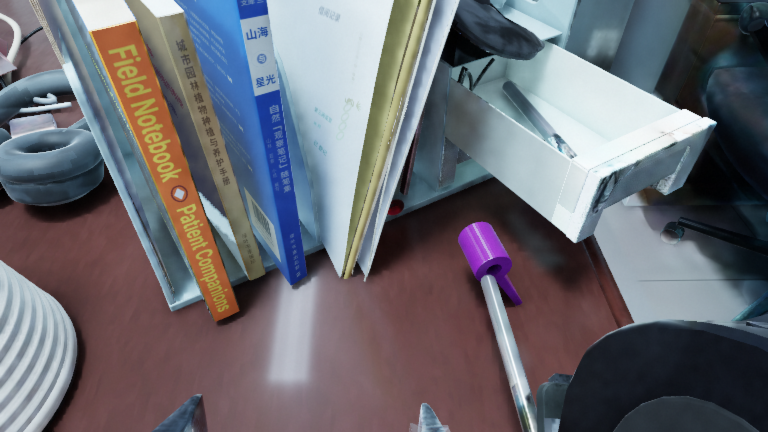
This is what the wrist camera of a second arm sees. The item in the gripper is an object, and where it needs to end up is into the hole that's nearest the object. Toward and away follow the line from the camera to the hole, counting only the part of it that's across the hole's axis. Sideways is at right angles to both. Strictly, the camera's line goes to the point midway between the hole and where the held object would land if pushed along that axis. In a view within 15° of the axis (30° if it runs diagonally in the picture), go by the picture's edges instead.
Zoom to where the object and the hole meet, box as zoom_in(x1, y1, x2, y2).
zoom_in(430, 220, 530, 320)
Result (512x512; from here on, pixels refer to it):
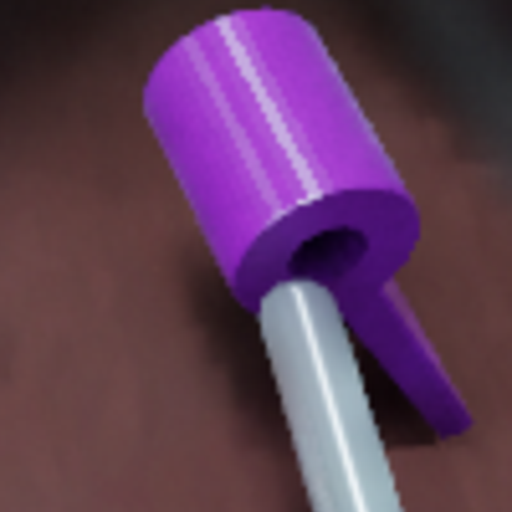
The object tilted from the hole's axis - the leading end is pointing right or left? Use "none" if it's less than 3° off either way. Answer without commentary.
Right
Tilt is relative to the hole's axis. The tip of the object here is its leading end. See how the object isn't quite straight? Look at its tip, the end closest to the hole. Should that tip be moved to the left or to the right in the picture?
Left
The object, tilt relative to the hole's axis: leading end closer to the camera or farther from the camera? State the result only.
Farther
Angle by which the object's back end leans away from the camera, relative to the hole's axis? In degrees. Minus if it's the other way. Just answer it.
-11
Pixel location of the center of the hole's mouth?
(327, 256)
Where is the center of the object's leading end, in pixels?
(293, 297)
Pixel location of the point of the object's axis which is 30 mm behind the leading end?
(345, 472)
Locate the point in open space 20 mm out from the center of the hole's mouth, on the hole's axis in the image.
(391, 374)
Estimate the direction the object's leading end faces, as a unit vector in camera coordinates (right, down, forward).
[-0.05, -0.60, 0.80]
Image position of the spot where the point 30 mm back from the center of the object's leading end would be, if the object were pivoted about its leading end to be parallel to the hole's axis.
(389, 484)
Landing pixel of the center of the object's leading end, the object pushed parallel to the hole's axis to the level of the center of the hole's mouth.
(280, 272)
